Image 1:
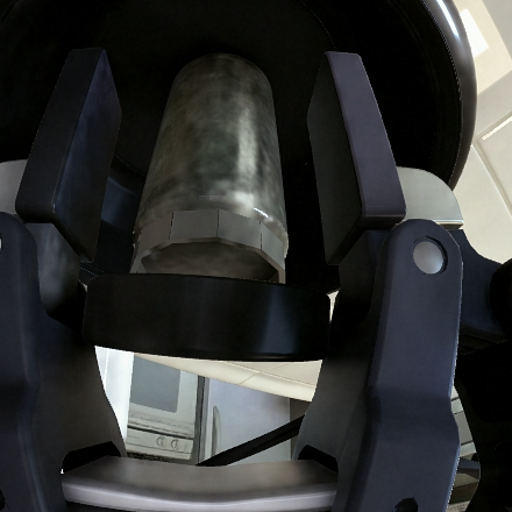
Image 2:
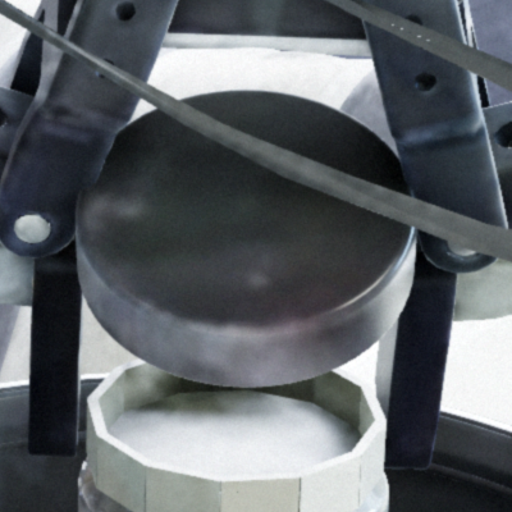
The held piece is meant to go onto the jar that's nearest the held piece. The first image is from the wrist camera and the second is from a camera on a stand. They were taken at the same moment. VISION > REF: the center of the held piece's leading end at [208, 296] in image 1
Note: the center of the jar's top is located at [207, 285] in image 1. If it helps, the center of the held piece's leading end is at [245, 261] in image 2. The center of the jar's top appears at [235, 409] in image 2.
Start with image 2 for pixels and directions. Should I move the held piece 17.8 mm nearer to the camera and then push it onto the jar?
Not yet. Tilt the held piece's rear end 22.0° further from the camera, pivoting on its leading end. Then make that move, and guide it straight on.
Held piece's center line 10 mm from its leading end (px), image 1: [205, 349]
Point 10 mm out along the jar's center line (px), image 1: [205, 322]
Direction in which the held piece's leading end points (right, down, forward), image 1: [0.06, -0.93, 0.35]
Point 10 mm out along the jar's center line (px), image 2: [238, 340]
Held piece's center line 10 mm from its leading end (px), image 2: [246, 209]
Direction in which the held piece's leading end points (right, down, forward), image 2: [0.04, 0.67, 0.74]
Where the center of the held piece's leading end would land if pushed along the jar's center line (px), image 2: [242, 348]
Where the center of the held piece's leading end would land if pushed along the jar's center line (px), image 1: [212, 241]
